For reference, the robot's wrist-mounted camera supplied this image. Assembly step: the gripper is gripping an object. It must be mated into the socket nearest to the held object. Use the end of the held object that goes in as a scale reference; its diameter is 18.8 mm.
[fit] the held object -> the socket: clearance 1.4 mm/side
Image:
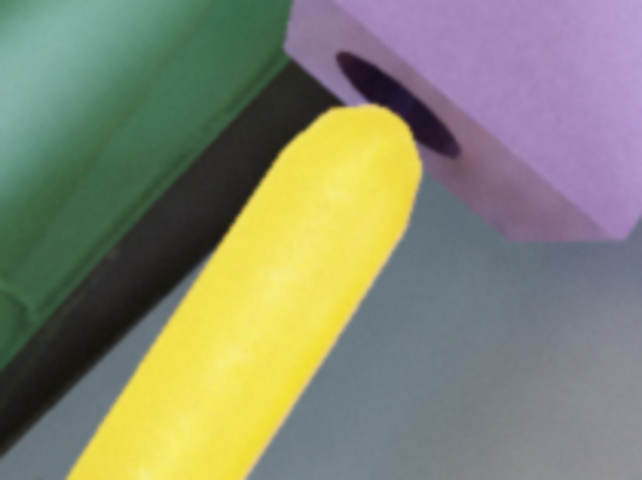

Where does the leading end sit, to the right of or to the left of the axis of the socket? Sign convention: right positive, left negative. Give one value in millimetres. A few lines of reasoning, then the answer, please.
Leading end at [389, 121], socket at [397, 106]
Gap along the axis ≈ 2.3 mm
Pushed straight in, it lands at [400, 108]
Its miss has a component of 3.6 px right
Scale that way ≈ 7.42 px/mm
Offset = 3.6 / 7.42 = 0.5 mm
Answer: +0.5
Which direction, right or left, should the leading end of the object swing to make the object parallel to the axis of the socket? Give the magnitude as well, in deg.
right, 5°
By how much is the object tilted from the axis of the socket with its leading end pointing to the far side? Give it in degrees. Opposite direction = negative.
+8
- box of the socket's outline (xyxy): [335, 51, 462, 158]
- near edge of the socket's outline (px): [410, 91]
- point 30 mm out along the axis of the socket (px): [254, 279]
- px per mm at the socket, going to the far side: 1.7
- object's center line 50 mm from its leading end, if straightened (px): [152, 410]
